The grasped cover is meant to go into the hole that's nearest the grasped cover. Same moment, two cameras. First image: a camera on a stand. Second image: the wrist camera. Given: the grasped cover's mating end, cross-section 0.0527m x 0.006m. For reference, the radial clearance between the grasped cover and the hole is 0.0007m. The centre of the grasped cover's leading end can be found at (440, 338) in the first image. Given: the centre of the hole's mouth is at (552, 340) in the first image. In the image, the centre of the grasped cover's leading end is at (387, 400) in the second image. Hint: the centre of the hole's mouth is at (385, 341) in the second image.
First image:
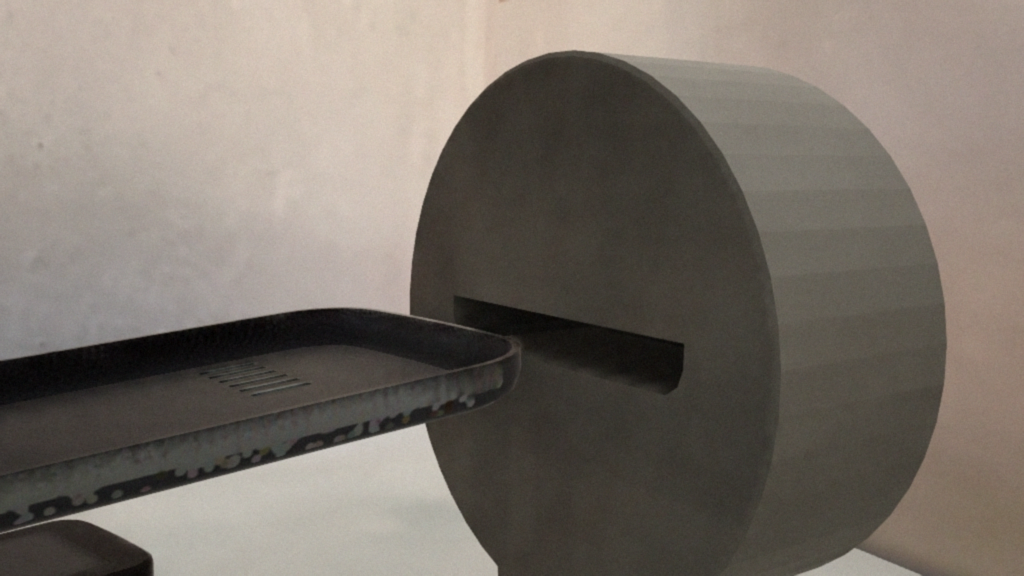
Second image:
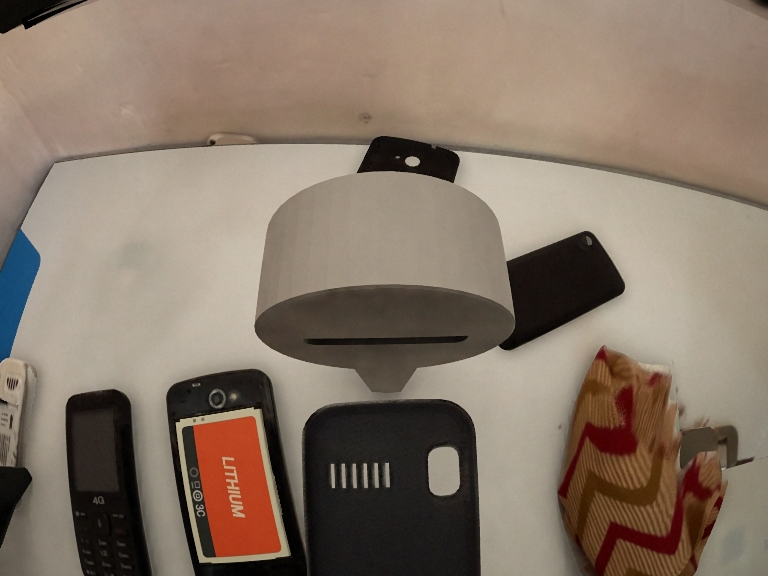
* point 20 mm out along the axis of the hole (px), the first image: (438, 354)
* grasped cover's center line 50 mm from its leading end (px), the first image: (61, 418)
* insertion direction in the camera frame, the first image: [0.81, -0.06, 0.59]
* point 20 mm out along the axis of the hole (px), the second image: (386, 401)
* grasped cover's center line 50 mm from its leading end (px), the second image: (393, 556)
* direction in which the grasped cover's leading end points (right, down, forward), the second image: [-0.04, -0.94, 0.34]
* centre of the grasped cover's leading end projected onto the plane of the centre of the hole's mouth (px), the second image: (386, 339)
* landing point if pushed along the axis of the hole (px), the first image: (554, 326)
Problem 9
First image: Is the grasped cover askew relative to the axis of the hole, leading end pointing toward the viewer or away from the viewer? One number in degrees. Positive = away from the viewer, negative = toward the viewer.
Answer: 0
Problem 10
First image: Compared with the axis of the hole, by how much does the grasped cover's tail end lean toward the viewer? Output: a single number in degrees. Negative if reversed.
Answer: 0
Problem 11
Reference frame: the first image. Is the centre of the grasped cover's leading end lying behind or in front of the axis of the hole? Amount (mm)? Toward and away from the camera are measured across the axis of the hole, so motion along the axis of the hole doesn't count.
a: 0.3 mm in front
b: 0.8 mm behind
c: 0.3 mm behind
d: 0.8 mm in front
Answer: d
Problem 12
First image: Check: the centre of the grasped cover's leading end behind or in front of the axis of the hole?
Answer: in front
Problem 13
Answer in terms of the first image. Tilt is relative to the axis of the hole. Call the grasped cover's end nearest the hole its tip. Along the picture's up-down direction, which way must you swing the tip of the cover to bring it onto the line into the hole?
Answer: Downward
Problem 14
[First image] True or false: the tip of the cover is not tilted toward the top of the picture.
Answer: False
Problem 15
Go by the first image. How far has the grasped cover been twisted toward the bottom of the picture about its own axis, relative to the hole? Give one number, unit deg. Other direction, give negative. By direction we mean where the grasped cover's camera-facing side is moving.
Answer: -1
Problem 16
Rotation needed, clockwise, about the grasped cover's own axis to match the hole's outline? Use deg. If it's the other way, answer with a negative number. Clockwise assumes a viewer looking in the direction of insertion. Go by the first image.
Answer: 1
